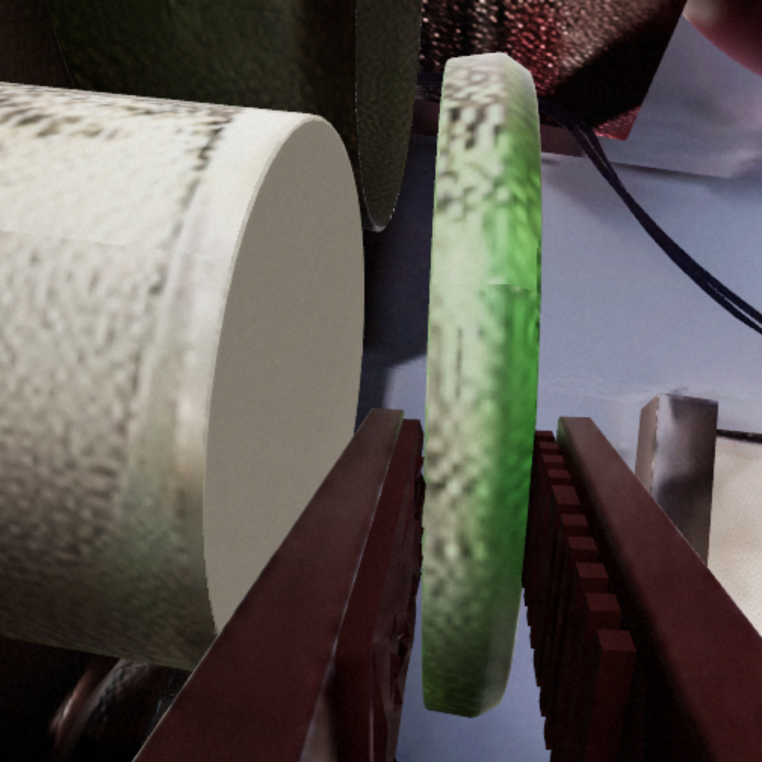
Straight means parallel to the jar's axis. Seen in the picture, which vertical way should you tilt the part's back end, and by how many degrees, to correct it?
Down, 6°
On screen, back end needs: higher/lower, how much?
Lower, 6°
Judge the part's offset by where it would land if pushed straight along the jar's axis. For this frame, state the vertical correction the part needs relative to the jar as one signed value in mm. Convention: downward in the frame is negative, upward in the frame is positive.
-5 mm
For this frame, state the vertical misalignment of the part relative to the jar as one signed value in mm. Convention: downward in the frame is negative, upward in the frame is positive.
+5 mm
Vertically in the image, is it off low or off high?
High
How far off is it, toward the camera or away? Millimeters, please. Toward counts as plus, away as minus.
+5 mm
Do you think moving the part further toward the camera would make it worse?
Yes
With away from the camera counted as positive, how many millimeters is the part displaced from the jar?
-5 mm
